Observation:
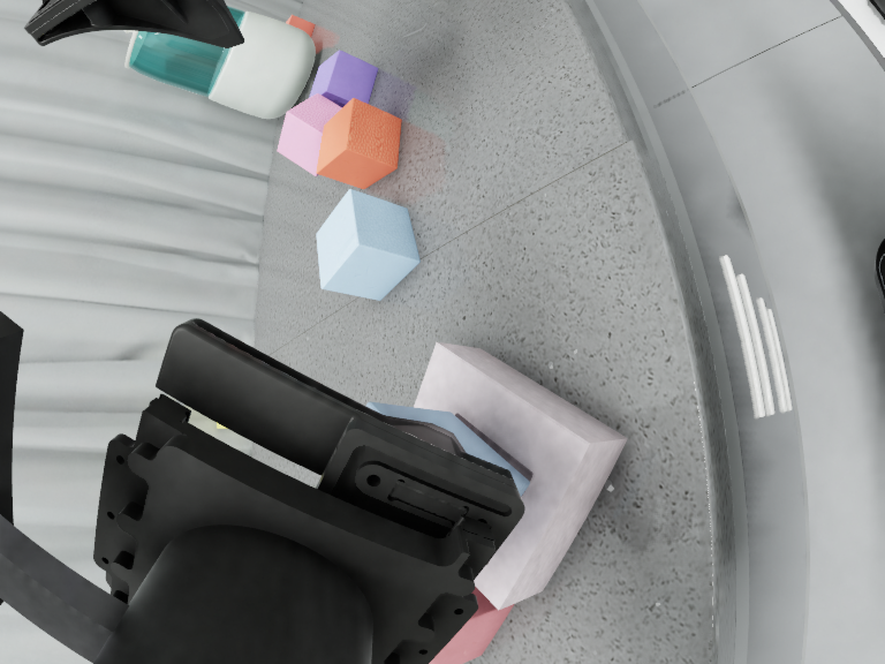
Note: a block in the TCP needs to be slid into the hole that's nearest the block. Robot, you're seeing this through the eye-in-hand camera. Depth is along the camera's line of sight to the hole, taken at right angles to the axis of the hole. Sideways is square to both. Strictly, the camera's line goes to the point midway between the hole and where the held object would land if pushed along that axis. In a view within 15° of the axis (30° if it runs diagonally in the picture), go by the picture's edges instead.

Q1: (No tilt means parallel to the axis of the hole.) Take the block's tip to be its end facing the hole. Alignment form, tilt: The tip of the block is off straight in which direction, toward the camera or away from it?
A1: The tip is off straight by 10.5° away from the camera.
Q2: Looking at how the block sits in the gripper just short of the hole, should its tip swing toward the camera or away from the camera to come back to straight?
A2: Its tip should swing 10.5° toward the camera.
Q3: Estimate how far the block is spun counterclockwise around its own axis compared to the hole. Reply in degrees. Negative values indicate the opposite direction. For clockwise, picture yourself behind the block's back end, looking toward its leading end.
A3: -5.4
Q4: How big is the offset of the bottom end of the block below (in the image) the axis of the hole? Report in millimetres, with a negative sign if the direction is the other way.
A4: 0.0
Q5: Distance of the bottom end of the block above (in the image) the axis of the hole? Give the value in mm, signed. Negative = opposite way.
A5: 0.0
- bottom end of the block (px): x=459, y=490
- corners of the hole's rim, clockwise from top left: x=456, y=411, x=533, y=473, x=486, y=566, x=422, y=498
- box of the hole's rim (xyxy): [422, 411, 533, 566]
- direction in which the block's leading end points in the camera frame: [0.63, 0.21, 0.75]
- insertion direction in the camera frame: [0.75, 0.13, 0.64]
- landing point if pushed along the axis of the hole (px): x=471, y=488
